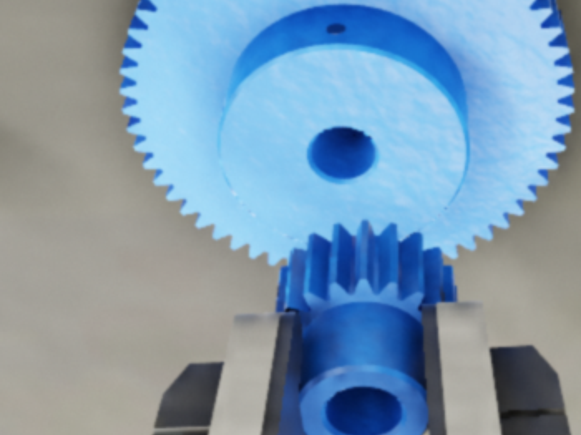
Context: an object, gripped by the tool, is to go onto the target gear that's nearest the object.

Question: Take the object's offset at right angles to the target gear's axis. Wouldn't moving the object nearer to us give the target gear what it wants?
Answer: Yes
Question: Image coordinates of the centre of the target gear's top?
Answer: [343, 155]
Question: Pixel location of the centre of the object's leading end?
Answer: [367, 288]
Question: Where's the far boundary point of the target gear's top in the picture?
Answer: [337, 251]
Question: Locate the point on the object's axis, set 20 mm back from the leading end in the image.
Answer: [363, 414]
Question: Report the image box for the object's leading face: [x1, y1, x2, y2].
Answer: [277, 219, 456, 350]
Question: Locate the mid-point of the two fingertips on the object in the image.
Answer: [364, 413]
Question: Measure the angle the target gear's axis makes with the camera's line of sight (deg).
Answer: 36 degrees
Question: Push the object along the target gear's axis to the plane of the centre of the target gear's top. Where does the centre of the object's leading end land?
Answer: [371, 202]
